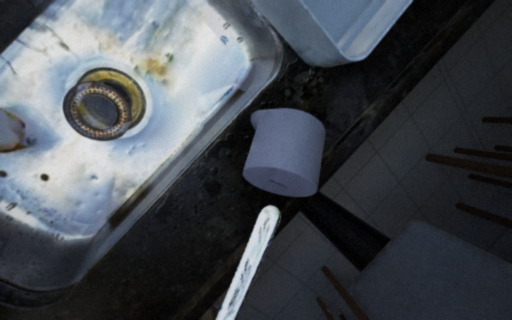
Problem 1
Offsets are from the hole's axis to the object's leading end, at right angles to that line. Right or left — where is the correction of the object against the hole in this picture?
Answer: Left
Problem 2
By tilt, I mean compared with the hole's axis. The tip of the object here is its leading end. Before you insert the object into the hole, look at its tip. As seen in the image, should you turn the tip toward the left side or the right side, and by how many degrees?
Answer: The left side, 11 degrees
